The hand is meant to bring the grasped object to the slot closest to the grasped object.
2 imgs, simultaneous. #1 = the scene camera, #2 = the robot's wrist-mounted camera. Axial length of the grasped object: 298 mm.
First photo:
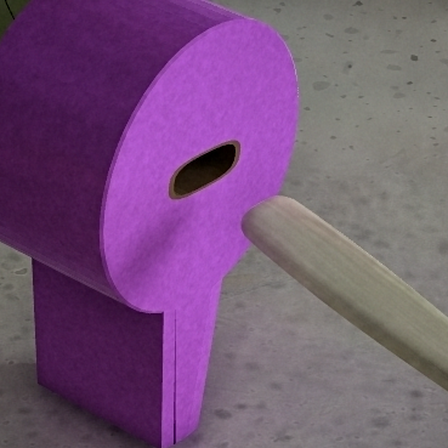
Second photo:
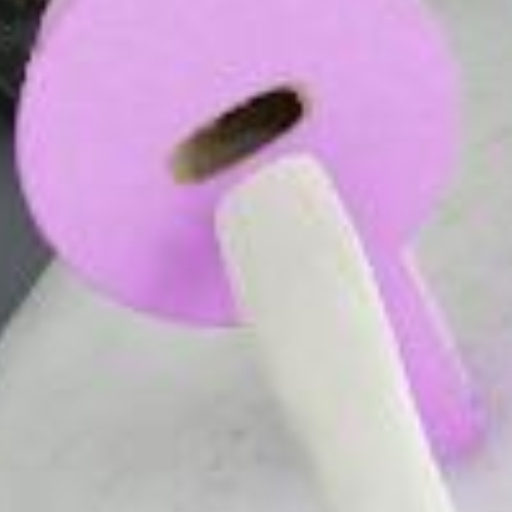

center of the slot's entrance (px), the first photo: (205, 169)
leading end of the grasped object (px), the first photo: (257, 207)
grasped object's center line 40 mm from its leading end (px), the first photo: (387, 310)
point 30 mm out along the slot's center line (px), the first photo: (308, 216)
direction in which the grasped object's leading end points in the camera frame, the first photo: [-0.72, -0.59, 0.37]
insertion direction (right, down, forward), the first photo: [-0.77, -0.38, 0.52]
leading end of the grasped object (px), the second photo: (262, 178)
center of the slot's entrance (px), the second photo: (239, 133)
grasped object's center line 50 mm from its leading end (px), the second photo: (330, 364)
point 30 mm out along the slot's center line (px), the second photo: (248, 191)
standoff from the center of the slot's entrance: 15.1 mm
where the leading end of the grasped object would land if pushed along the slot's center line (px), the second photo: (257, 150)
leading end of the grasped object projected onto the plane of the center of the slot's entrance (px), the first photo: (206, 184)
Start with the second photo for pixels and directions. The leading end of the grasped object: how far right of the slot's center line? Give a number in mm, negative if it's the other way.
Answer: 2.5
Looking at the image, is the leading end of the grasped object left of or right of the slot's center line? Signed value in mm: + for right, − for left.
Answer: 2.5
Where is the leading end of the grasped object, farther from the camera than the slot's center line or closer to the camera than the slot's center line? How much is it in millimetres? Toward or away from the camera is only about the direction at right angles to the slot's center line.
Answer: farther, 3.6 mm
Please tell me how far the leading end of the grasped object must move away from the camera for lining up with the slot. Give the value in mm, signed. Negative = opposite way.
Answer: -3.6
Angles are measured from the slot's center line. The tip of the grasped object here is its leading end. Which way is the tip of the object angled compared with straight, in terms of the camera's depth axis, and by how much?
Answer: Toward the camera, 14.2°
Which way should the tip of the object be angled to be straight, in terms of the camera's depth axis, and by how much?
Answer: Away from the camera, 14.2°
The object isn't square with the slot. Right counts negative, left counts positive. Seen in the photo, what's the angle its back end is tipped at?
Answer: -5.2°
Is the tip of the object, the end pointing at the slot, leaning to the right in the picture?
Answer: No
